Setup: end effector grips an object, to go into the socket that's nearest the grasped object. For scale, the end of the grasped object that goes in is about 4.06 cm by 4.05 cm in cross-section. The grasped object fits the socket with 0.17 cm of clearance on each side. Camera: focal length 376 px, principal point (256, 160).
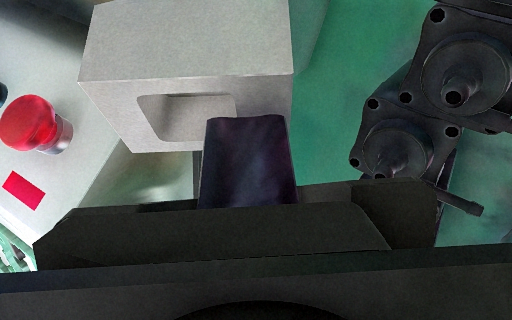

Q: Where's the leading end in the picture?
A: (247, 137)
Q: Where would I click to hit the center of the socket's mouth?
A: (192, 119)
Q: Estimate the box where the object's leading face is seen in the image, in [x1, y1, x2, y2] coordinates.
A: [203, 112, 286, 158]
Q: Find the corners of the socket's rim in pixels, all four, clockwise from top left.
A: (132, 95), (232, 90), (241, 139), (160, 142)
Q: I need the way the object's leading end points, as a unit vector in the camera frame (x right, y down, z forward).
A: [-0.04, -0.86, 0.50]
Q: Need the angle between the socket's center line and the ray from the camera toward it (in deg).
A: 59 degrees
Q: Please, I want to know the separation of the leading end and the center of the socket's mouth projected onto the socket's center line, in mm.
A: 6 mm
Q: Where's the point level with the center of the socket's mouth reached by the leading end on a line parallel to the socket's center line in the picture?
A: (247, 126)
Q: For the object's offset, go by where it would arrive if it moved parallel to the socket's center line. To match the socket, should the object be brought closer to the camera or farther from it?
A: Closer
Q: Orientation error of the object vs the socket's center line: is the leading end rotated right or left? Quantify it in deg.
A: left, 1 degree
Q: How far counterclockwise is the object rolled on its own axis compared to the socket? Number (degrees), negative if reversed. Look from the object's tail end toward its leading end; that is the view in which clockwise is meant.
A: -1
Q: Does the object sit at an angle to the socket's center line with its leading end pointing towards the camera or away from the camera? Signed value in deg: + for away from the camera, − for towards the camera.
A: 5
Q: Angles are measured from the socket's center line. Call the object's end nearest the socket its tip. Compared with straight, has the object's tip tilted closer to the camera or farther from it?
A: Farther from the camera.
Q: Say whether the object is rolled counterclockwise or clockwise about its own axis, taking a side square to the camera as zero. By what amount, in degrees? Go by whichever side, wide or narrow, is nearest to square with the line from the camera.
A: counterclockwise, 2 degrees
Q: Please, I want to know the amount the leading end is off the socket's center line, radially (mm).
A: 28 mm
